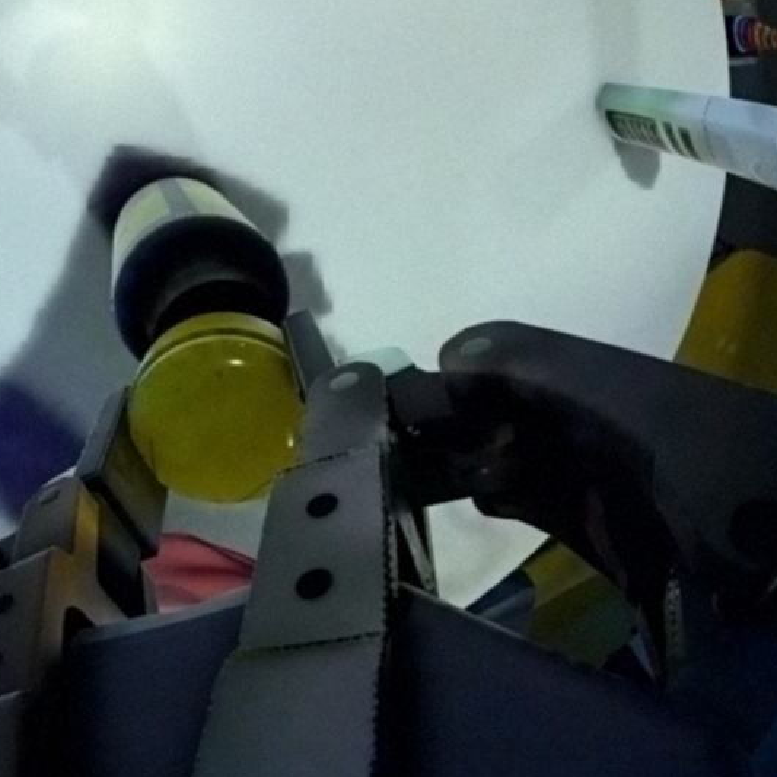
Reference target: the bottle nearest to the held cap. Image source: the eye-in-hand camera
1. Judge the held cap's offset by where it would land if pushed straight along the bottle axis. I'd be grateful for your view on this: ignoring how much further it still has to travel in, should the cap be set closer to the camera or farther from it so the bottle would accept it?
closer

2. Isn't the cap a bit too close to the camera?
No

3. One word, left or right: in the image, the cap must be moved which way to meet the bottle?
right

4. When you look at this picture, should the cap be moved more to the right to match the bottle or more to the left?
right

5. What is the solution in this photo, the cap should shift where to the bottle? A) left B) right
B

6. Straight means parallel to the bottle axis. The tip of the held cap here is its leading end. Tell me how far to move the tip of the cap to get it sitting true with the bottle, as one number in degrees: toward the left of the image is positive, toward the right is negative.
8.6°

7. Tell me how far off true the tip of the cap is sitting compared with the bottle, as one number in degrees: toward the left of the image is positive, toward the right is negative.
-8.6°

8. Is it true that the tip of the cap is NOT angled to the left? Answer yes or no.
yes

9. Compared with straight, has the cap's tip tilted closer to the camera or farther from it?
Farther from the camera.

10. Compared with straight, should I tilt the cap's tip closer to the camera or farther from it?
Closer to the camera.

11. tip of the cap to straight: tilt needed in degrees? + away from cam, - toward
-6.7°
